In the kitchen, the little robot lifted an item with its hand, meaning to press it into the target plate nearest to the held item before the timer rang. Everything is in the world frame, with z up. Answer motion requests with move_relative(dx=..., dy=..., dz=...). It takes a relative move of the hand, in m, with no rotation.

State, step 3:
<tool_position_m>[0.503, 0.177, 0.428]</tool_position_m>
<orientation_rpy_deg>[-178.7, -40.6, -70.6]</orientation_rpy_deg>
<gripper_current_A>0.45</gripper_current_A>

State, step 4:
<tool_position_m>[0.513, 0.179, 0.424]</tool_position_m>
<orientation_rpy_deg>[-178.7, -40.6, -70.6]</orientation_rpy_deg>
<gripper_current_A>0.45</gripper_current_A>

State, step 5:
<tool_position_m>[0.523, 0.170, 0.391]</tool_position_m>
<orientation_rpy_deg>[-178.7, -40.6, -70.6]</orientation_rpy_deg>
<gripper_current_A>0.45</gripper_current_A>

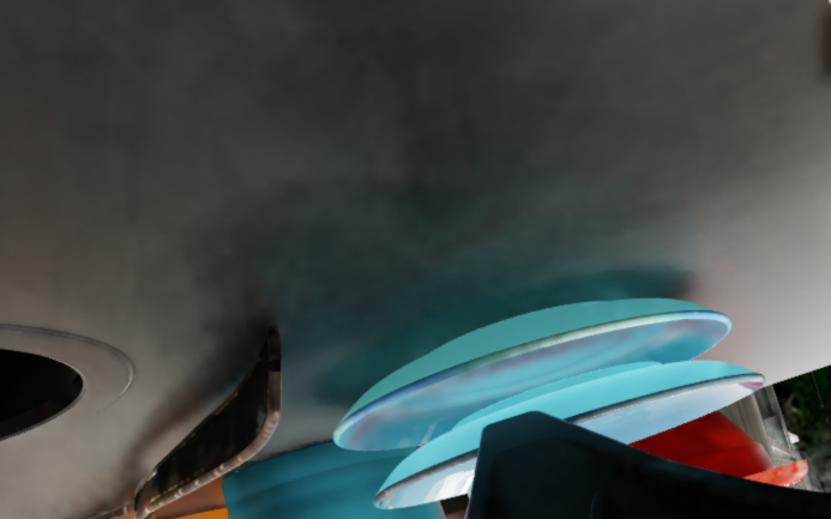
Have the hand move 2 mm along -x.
move_relative(dx=-0.002, dy=0.000, dz=0.000)
